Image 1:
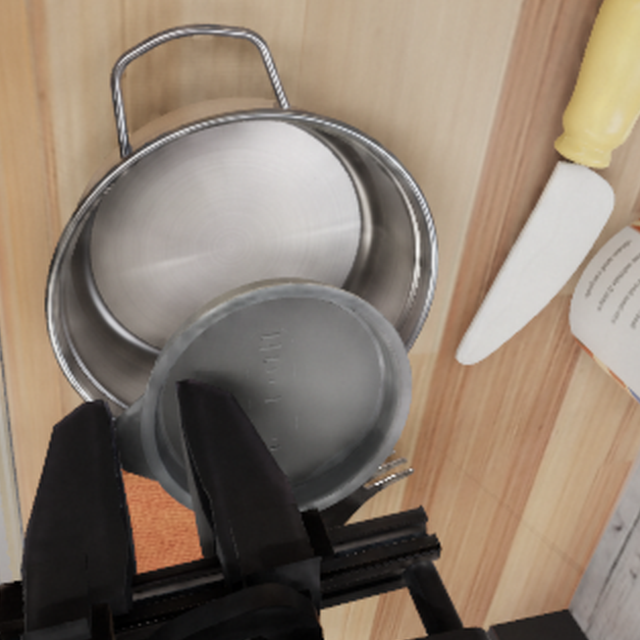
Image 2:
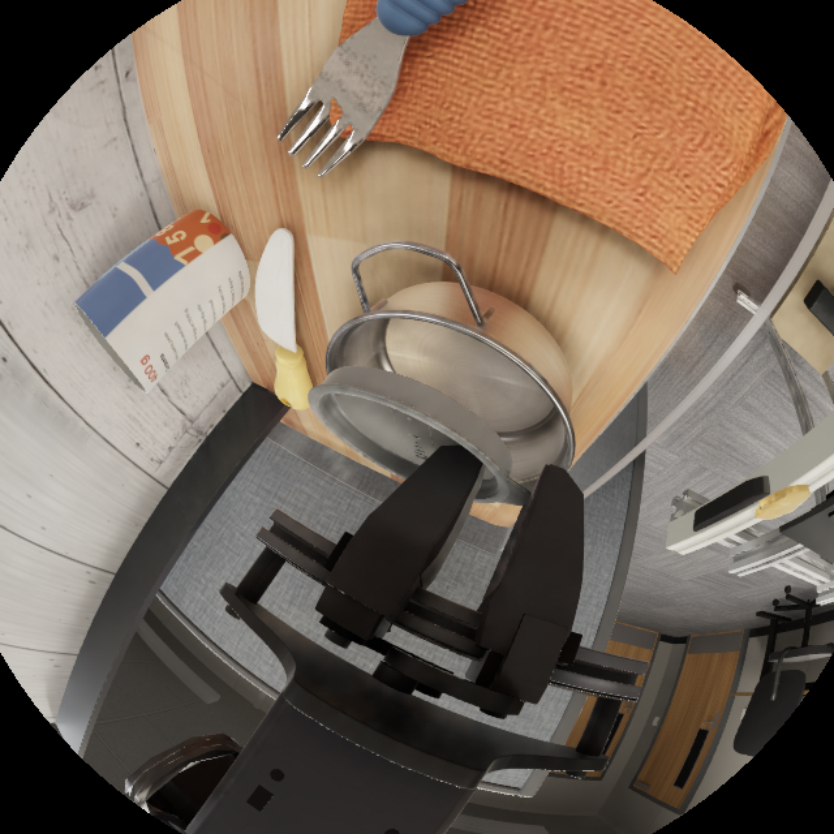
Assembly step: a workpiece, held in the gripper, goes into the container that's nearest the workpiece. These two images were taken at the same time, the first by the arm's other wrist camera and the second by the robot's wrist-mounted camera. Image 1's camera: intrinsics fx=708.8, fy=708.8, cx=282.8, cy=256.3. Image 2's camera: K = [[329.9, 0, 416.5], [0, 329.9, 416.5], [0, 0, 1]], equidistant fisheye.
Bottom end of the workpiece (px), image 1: (273, 393)
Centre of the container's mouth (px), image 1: (255, 304)
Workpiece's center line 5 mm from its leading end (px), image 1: (279, 405)
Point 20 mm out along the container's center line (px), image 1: (276, 353)
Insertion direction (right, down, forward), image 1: [-0.26, -0.48, 0.84]
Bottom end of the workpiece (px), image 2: (415, 431)
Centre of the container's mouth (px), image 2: (437, 426)
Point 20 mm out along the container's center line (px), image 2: (412, 472)
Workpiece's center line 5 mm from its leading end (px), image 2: (408, 445)
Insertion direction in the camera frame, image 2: [0.44, -0.75, 0.50]
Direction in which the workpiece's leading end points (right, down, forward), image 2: [0.43, -0.82, 0.38]
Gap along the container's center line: 14.1 mm
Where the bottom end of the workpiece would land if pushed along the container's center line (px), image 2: (435, 397)
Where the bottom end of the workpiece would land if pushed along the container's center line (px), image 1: (260, 358)

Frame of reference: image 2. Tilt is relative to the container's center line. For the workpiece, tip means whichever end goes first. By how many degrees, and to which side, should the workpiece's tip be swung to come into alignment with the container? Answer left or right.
2 degrees, right

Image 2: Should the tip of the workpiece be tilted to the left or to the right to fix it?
The tip should be tilted to the right.

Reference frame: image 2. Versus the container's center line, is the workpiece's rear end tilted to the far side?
Yes

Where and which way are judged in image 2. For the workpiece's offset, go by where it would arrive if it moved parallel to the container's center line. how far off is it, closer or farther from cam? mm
closer, 15.6 mm

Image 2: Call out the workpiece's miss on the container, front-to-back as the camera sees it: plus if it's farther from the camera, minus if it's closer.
-15.6 mm
